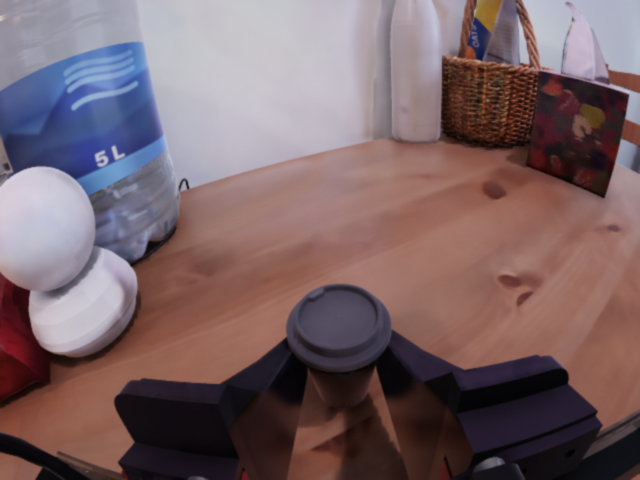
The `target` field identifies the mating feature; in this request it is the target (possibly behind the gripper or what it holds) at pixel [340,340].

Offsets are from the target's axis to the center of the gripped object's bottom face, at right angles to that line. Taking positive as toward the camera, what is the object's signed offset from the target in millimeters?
+3.1 mm
